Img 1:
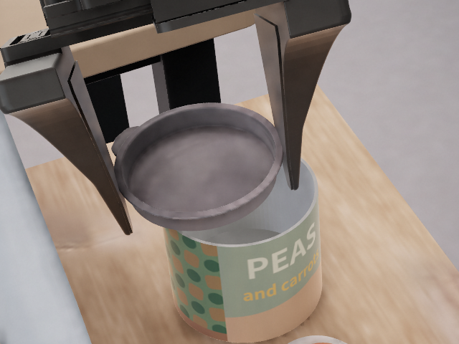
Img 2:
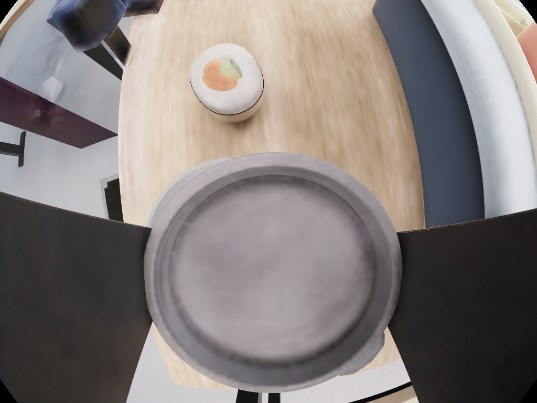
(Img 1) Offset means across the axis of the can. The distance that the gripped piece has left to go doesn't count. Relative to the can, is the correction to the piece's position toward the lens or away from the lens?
Toward the lens
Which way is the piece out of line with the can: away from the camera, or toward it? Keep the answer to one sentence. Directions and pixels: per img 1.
It is out of line away from the camera.
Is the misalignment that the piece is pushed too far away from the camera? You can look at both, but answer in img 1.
Yes
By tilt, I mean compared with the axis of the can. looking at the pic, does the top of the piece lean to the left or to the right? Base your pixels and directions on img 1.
left
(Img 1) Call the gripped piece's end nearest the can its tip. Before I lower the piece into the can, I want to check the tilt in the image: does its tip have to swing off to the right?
No
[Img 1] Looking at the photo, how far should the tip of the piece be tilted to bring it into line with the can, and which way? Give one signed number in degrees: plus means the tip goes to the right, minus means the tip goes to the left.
-3°
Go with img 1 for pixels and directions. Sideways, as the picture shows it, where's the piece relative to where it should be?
Too far left
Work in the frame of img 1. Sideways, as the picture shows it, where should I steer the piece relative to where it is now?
Further right
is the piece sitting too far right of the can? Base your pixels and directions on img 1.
no
